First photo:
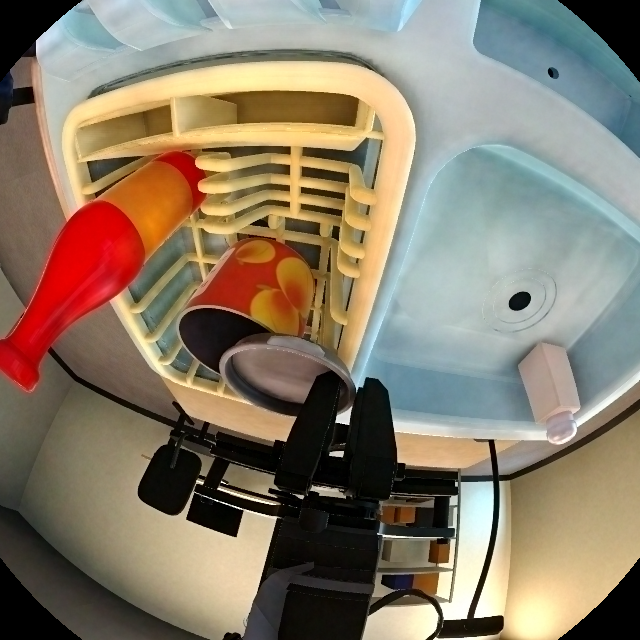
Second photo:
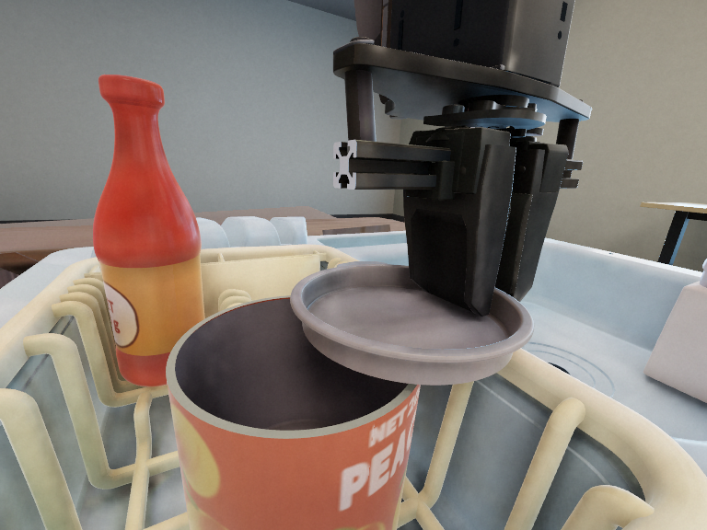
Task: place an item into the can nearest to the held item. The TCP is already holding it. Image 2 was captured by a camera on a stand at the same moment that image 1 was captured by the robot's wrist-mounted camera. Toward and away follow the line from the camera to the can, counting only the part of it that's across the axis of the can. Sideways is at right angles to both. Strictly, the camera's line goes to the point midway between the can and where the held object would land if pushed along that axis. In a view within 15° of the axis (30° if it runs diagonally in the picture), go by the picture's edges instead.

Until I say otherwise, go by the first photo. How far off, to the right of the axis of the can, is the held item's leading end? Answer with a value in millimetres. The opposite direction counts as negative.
29.4

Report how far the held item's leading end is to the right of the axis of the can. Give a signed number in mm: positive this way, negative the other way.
29.4

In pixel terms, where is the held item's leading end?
[289, 373]

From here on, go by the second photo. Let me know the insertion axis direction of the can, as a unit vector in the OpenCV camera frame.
[-0.06, 0.95, 0.29]

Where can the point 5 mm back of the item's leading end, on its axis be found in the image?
[404, 306]

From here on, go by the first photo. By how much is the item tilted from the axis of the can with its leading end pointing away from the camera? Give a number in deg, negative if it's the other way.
2

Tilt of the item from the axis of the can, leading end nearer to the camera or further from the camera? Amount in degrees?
Further, 2°

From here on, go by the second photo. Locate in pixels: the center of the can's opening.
[303, 341]

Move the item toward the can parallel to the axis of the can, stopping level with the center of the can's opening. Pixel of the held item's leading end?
[402, 329]

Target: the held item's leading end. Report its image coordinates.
[403, 321]

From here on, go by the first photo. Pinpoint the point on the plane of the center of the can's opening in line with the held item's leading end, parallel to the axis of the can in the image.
[290, 369]

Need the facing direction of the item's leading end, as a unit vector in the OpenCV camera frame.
[0.16, -0.71, 0.69]

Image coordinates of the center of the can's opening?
[232, 351]

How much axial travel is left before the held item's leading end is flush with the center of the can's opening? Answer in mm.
2.4 mm

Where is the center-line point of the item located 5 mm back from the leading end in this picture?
[287, 382]
